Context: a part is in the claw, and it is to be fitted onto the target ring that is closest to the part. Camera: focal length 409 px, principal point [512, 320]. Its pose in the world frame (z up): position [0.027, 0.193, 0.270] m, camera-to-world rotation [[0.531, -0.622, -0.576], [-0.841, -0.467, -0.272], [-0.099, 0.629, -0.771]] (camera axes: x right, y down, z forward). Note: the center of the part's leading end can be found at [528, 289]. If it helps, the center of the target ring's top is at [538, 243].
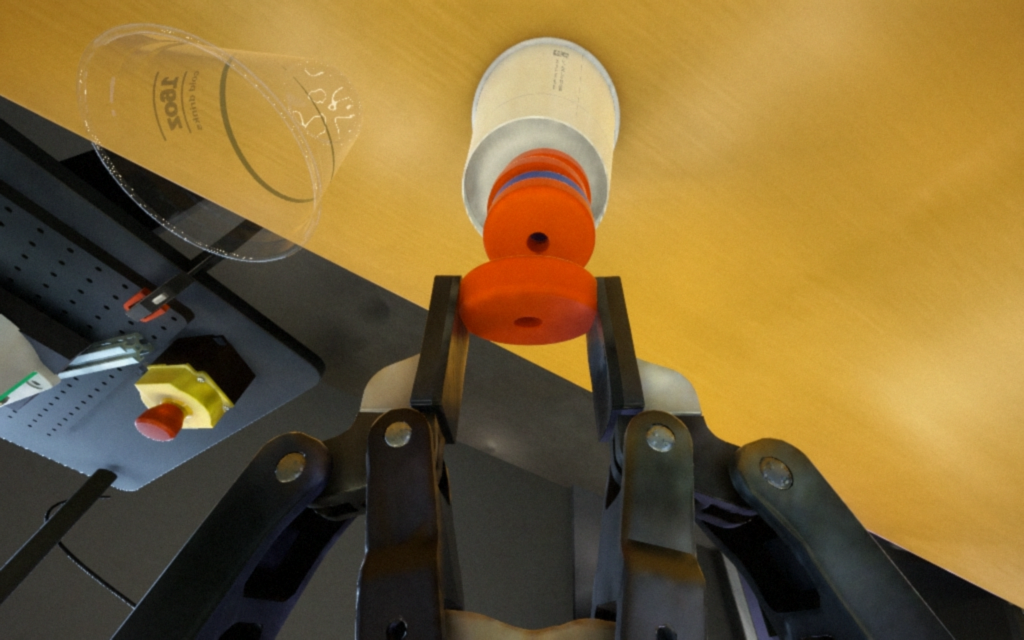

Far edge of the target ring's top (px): [532, 289]
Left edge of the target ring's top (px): [482, 237]
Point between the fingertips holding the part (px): [528, 297]
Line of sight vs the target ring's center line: 29°
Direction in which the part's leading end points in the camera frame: [0.02, -0.92, 0.40]
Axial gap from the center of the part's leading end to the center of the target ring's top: 30 mm
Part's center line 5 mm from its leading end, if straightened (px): [527, 300]
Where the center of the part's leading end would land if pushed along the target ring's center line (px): [534, 237]
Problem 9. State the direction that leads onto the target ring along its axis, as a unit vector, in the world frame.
[0.00, 0.00, -1.00]
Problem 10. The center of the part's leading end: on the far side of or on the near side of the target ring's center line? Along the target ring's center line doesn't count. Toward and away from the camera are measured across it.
Near side
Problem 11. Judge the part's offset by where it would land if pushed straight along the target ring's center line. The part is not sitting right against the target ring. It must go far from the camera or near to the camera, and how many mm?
Far from the camera, by 2 mm.
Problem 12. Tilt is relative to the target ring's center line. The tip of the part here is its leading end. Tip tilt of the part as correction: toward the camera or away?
As correction, the tip should be tilted 27° away from the camera.
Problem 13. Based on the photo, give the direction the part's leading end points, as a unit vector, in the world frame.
[0.35, 0.31, -0.88]
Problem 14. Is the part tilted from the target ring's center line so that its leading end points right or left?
Left
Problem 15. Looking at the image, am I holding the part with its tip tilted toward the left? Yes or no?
Yes
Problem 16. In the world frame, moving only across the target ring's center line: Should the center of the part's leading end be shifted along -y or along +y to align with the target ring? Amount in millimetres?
2 mm -y
